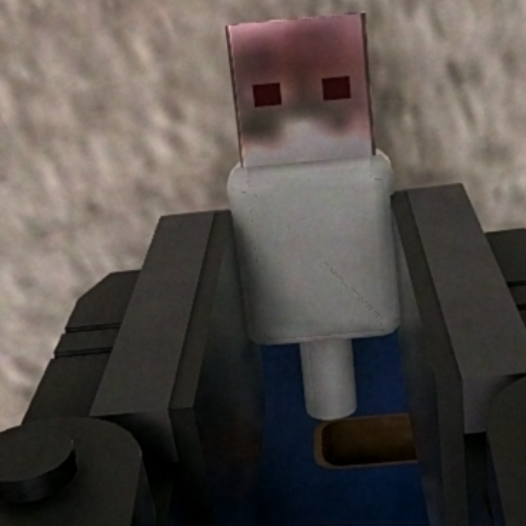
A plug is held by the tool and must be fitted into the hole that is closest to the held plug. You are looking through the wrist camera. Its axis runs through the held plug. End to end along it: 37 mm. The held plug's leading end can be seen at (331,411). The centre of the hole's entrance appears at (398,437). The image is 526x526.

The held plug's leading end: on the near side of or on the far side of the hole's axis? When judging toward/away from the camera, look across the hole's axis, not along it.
near side
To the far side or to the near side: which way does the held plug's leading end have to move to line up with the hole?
far side
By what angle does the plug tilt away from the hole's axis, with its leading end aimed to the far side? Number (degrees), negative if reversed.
-13
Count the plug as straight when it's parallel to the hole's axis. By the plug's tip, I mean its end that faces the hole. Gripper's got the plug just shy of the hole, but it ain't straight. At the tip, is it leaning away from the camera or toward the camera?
Toward
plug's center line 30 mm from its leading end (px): (303,99)
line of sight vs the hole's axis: 53°
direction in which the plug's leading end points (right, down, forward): [0.09, 0.94, 0.33]
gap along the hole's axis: 5.4 mm
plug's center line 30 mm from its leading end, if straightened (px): (301,116)
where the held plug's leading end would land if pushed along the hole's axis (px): (336,455)
